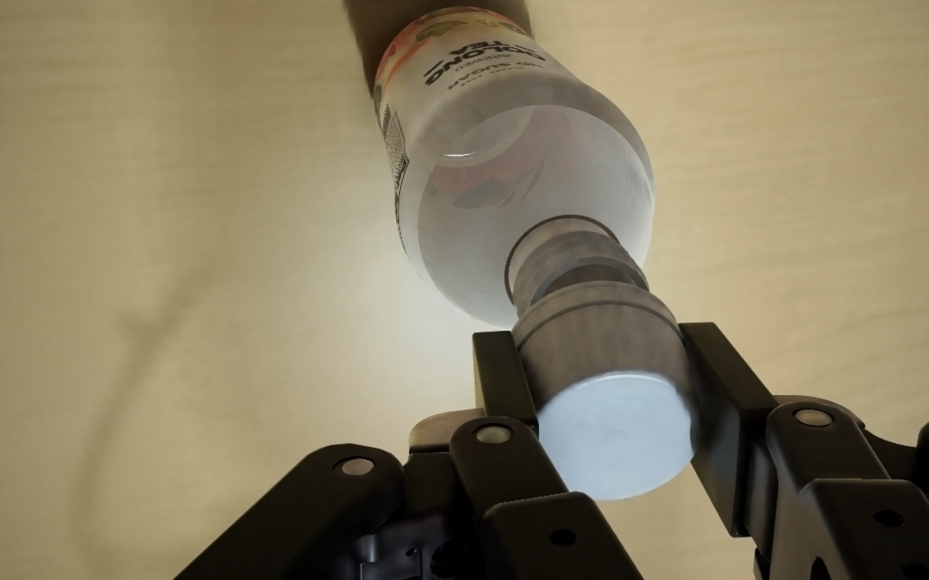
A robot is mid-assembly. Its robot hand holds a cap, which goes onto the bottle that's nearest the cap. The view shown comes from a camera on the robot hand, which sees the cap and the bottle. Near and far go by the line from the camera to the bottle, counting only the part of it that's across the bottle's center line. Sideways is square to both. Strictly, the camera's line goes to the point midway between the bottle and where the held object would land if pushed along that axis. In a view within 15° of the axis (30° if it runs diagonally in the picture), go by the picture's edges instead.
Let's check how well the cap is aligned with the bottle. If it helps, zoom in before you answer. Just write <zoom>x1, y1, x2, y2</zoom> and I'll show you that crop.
<zoom>430, 210, 720, 500</zoom>
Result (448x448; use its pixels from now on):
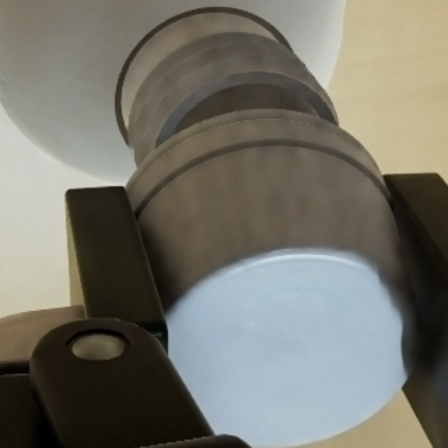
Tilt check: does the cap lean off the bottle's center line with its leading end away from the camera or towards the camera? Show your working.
Leading end at (249, 221)
20 mm back along its center line: (281, 335)
If it were straight, that would be at (298, 311)
The difference has a component of 15.1 px away from the camera
At about 7.58 px/mm, that's 15.1 / 7.58 = 2.0 mm
Its back end leans asin(2.0 / 20) = 6° that way, so its leading end points towards the camera
Answer: towards
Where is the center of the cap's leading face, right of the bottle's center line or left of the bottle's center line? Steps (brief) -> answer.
Leading end at (249, 221), bottle at (246, 161)
Gap along the axis ≈ 13.9 mm
Pushed straight on, it lands at (221, 169)
Its miss has a component of 25.3 px left
Scale that way ≈ 7.81 px/mm
Offset = 25.3 / 7.81 = 3.2 mm
Answer: left
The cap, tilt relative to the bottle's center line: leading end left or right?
right
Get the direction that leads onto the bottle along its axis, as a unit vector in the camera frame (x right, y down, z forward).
[-0.13, -0.42, 0.90]
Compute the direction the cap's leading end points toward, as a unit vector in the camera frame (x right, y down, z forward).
[-0.05, -0.56, 0.83]
